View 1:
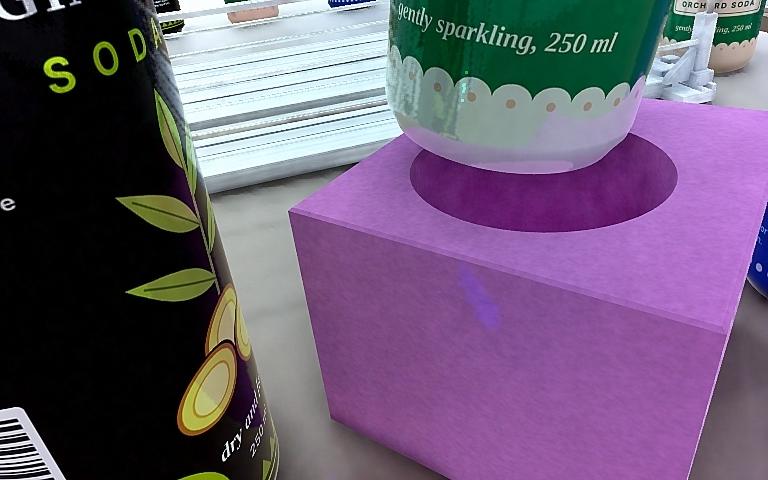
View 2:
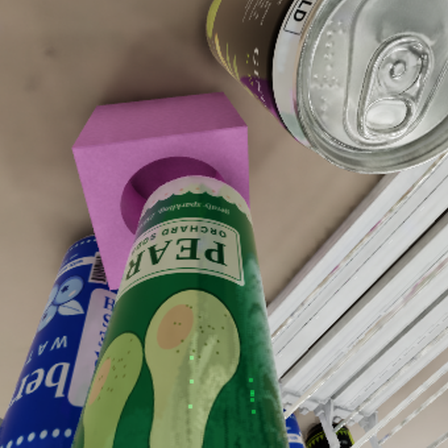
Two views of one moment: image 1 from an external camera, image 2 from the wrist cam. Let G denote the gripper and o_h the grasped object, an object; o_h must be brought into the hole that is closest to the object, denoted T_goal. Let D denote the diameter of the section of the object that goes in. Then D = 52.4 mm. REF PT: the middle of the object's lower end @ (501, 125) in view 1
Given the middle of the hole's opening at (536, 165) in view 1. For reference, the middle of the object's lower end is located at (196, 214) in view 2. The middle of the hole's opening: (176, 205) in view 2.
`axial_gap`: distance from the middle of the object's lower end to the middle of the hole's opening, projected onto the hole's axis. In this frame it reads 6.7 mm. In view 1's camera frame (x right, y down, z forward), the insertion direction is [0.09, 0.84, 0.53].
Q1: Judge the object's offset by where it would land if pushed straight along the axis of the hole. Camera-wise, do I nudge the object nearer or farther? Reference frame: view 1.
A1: nearer
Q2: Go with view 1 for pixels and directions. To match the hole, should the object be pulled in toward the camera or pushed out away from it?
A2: Pulled in
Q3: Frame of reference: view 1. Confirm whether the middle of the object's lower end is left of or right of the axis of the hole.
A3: Left
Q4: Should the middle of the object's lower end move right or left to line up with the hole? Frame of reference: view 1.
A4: Right
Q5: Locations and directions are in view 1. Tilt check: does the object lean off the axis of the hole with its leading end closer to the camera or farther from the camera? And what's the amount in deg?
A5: Farther, 1 degree
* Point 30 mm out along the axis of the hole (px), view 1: (543, 21)
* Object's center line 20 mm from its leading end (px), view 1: (518, 33)
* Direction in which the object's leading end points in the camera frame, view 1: [-0.06, 0.82, 0.57]
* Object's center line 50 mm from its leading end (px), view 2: (191, 308)
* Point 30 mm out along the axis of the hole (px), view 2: (179, 246)
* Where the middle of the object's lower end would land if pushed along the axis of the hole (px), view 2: (195, 206)
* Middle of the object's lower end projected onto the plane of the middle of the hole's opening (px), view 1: (501, 153)
